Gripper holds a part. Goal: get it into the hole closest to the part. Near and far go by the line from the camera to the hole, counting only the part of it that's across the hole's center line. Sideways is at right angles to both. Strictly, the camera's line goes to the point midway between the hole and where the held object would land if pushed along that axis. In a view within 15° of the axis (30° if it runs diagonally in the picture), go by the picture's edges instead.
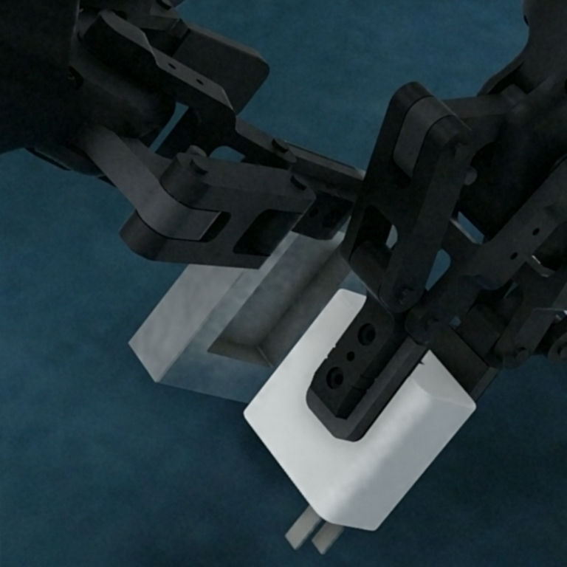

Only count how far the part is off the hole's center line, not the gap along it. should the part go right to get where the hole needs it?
yes
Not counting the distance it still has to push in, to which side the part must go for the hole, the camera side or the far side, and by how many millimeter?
To the camera side, 5.3 mm.
